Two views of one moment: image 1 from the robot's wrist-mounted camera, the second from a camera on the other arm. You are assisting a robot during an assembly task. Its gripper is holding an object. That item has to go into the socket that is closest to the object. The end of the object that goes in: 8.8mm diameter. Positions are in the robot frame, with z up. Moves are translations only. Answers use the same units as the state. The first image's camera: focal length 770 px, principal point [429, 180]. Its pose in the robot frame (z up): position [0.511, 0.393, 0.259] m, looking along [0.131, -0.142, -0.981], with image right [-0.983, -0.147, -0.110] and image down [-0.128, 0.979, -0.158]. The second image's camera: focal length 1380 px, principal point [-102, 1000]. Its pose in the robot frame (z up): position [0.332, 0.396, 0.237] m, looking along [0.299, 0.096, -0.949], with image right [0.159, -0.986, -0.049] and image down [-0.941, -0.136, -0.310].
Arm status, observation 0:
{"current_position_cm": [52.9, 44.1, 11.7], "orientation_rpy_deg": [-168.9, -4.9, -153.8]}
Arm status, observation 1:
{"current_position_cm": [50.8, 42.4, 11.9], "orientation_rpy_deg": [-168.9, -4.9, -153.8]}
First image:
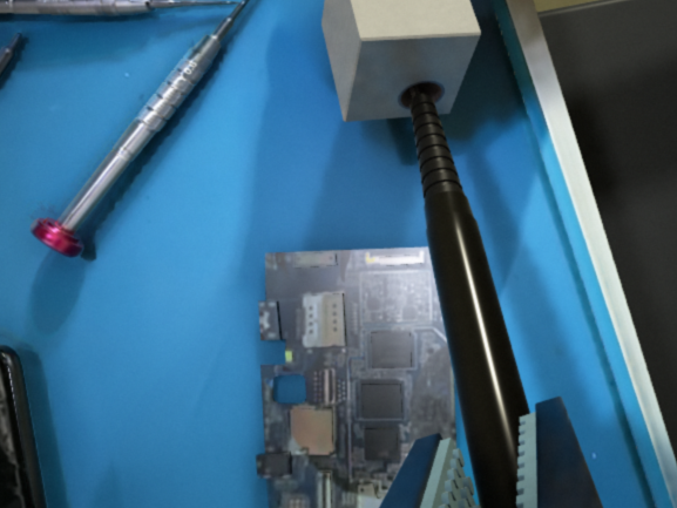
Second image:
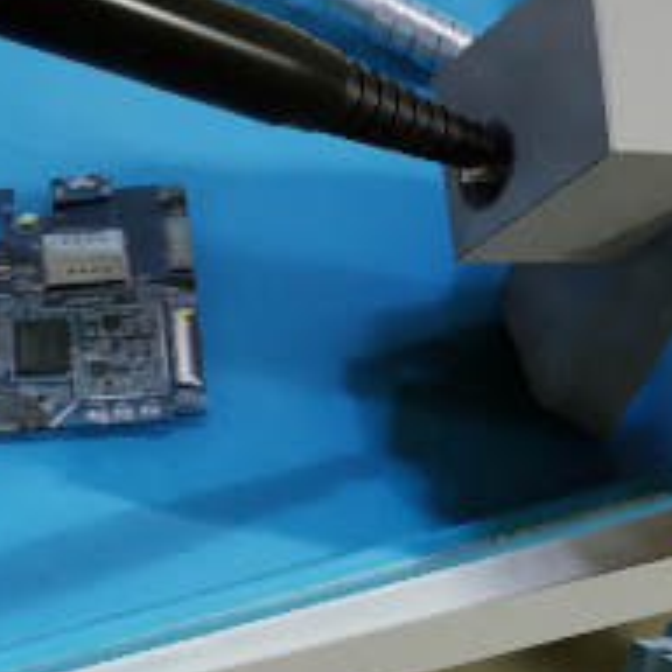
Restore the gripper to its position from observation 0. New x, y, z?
[52.9, 44.1, 11.7]
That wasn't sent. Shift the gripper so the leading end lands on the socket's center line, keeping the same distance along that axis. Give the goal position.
[50.7, 42.5, 11.7]
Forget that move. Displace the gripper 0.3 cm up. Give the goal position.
[50.8, 42.4, 12.2]
